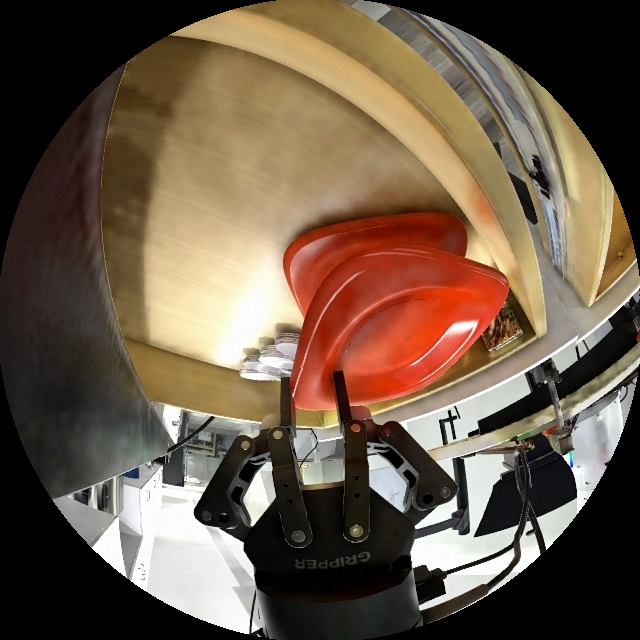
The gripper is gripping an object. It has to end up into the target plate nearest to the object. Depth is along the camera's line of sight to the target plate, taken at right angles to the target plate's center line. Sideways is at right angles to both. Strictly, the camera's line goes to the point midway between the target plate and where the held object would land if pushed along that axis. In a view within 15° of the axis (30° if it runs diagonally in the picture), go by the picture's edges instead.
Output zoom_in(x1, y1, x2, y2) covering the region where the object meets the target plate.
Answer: zoom_in(210, 80, 520, 390)
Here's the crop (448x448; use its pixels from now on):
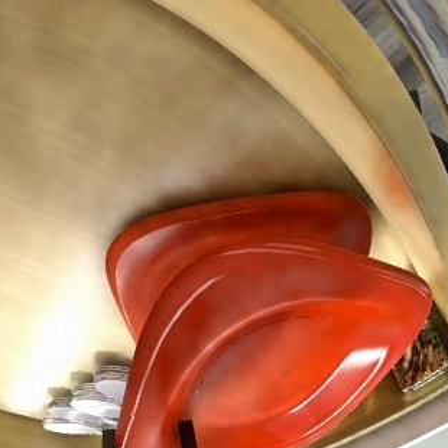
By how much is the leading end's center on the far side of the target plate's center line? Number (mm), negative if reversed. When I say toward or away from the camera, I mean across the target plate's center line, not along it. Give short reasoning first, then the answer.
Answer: Leading end at (272, 376), target plate at (249, 313)
Gap along the axis ≈ 56.3 mm
Pushed straight in, it lands at (248, 293)
Its miss has a component of 19.0 px nearer to the camera
Scale that way ≈ 1.06 px/mm
Offset = 19.0 / 1.06 = 17.9 mm
=> -17.9
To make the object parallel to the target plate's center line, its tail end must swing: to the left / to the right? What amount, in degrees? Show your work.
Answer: Leading end at (272, 376)
10 mm back along its center line: (281, 392)
If it were straight, that would be at (277, 394)
The difference has a component of 4.2 px to the right
At about 2.09 px/mm, that's 4.2 / 2.09 = 2.0 mm
Its tail end leans asin(2.0 / 10) = 12° that way, so its leading end points to the left
=> 12° left
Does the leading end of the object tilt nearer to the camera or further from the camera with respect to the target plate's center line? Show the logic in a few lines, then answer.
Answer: Leading end at (272, 376)
10 mm back along its center line: (281, 392)
If it were straight, that would be at (277, 394)
The difference has a component of 0.4 px nearer to the camera
At about 0.85 px/mm, that's 0.4 / 0.85 = 0.5 mm
Its tail end leans asin(0.5 / 10) = 3° that way, so its leading end points further from the camera
=> Further
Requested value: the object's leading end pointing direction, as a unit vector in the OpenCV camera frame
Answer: [-0.22, -0.72, 0.66]
